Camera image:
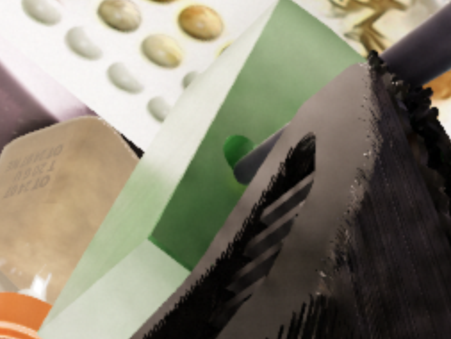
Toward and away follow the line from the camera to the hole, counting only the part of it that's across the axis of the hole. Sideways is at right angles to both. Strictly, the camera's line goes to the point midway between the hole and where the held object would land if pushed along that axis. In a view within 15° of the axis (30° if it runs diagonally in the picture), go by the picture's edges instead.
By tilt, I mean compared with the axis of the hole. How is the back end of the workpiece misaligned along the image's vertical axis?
Tilted down
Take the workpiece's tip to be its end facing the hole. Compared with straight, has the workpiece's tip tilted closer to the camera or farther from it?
Farther from the camera.
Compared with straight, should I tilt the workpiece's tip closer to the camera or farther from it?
Closer to the camera.
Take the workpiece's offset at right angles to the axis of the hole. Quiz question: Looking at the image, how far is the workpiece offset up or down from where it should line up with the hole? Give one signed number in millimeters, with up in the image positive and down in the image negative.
-2 mm
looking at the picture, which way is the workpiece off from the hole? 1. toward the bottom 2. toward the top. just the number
1
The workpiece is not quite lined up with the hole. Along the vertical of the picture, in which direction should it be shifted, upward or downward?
Upward
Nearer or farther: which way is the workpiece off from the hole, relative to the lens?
Nearer
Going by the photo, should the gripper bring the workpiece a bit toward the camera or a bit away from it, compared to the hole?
A bit away from the camera, 5 mm.
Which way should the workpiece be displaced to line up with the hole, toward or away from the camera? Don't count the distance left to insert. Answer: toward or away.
away
